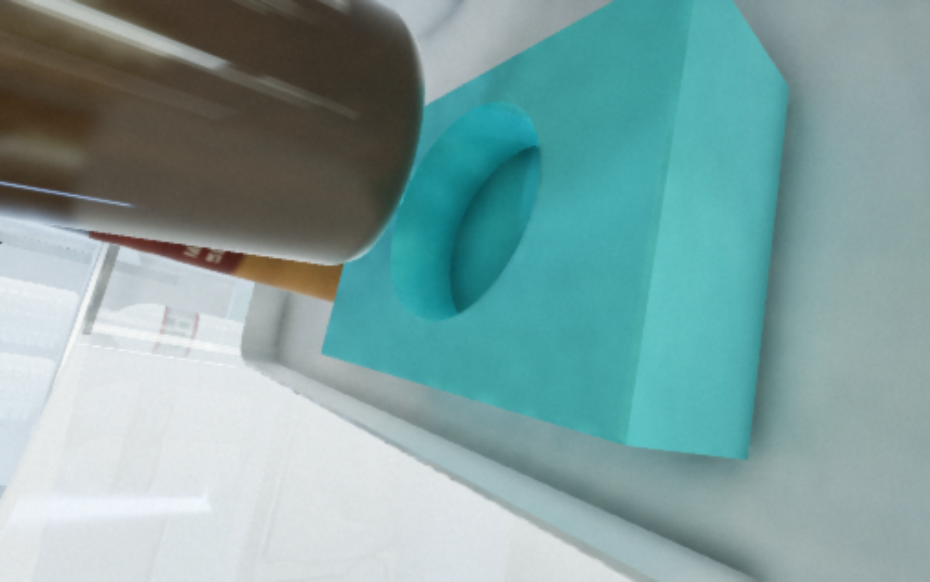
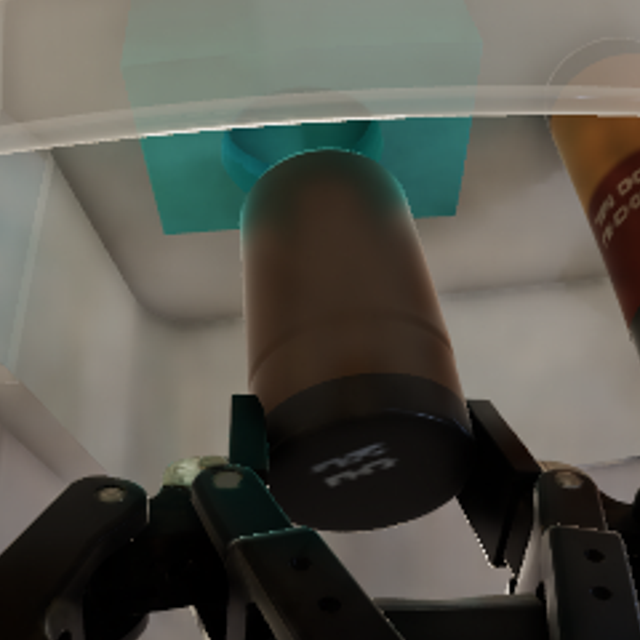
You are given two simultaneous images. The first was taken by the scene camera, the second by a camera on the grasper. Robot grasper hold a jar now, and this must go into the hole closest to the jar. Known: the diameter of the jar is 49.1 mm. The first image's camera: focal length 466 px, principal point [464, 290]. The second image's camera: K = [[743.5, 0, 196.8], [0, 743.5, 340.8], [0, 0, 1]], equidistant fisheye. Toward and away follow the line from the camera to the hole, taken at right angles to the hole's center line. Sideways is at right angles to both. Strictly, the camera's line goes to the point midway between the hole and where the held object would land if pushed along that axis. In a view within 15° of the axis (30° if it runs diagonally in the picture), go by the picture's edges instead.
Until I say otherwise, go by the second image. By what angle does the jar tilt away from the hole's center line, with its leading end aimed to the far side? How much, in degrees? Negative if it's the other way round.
9

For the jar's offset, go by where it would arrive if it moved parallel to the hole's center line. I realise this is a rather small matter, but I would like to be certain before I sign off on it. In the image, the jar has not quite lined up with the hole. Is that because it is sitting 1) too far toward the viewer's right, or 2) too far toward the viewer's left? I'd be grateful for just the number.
1

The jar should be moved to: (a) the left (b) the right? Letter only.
a

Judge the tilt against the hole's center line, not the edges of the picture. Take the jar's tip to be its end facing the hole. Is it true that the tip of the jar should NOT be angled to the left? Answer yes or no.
yes

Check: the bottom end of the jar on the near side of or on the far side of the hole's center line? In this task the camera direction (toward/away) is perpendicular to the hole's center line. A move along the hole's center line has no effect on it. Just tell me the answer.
far side
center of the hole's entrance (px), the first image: [452, 210]
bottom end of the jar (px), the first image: [370, 148]
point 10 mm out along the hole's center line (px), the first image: [415, 192]
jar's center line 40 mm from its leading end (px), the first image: [126, 71]
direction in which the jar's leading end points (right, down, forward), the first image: [0.80, 0.11, 0.59]
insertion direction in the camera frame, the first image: [0.76, 0.26, 0.60]
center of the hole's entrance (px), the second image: [302, 151]
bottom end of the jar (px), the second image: [322, 211]
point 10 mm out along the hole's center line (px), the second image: [305, 173]
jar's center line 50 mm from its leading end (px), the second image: [345, 336]
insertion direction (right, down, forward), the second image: [0.02, -0.84, 0.55]
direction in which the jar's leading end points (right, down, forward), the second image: [0.01, -0.74, 0.68]
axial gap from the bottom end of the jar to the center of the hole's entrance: 20.1 mm
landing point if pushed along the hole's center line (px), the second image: [316, 164]
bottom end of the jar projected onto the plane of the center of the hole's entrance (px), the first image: [447, 187]

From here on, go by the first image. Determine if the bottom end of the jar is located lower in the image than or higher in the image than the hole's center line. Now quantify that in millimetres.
higher, 4.0 mm

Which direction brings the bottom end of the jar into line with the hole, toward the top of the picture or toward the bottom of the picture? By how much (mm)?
down, 4.0 mm
